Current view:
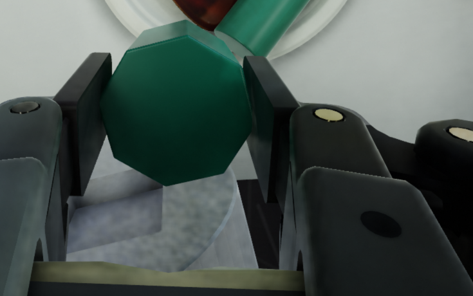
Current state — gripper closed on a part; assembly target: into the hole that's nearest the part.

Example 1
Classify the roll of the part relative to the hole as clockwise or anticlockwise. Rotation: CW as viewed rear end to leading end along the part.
Clockwise
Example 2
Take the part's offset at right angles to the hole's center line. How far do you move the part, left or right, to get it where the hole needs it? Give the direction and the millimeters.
32.0 mm left
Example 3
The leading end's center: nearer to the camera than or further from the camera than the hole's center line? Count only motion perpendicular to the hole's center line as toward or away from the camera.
Nearer
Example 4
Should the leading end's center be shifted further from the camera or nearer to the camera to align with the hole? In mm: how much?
Further, 13.8 mm
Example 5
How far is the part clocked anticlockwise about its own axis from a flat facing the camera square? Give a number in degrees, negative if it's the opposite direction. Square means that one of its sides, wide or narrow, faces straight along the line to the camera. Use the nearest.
-5
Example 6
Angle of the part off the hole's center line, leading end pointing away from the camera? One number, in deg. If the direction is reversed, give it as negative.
1
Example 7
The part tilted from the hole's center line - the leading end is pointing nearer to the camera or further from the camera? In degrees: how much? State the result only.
Further, 1°
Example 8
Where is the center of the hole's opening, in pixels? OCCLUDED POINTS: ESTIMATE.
x=106, y=204
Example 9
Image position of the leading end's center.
x=192, y=146
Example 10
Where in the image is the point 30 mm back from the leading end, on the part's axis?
x=168, y=56
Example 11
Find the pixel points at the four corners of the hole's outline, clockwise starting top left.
x=68, y=184, x=163, y=161, x=161, y=231, x=26, y=263
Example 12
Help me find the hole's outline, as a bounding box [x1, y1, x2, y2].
[26, 161, 163, 263]
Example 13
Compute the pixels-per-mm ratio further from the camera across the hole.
1.5
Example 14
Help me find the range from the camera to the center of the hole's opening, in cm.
13.8 cm
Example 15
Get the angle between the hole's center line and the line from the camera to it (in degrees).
62°
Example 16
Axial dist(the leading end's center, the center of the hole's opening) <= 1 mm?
No
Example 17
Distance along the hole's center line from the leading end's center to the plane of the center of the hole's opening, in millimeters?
15.9 mm
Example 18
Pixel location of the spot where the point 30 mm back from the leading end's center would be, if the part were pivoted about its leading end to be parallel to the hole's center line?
x=168, y=56
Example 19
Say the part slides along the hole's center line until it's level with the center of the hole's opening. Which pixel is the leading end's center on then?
x=204, y=192
